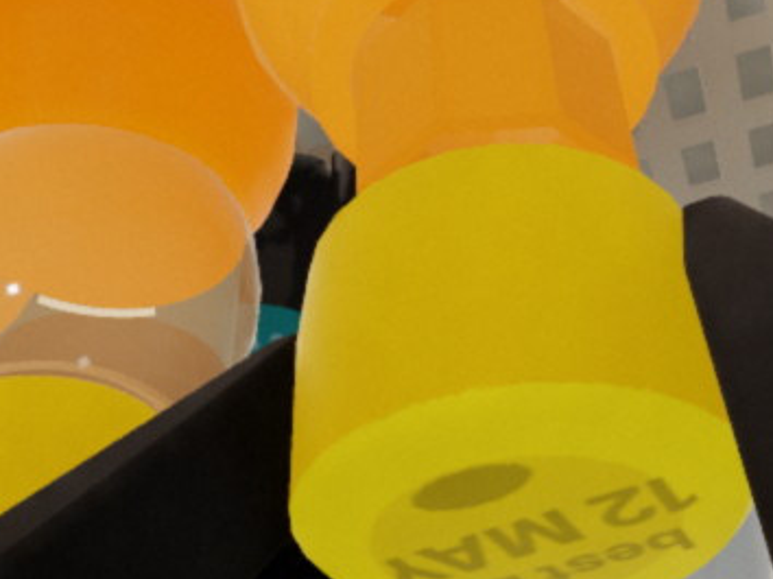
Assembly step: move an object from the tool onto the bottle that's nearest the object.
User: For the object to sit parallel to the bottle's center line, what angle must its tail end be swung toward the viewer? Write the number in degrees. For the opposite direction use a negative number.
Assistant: -3
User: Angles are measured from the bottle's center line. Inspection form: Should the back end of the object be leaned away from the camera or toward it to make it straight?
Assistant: The back end should be leaned 3° away from the camera.
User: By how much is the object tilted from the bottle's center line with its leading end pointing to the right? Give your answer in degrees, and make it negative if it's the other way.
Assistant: 1
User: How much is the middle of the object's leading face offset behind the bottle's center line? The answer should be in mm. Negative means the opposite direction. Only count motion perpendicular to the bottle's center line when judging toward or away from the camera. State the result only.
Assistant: -3
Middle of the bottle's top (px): (499, 216)
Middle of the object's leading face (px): (506, 289)
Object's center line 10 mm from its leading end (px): (517, 407)
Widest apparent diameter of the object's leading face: 394 px
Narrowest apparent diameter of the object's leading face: 255 px
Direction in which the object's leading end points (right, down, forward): [-0.08, -0.73, 0.67]
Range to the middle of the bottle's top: 7.8 cm
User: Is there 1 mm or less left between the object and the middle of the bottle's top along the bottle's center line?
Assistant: No
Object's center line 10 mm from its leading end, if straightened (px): (520, 412)
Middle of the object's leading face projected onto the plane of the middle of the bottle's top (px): (495, 195)
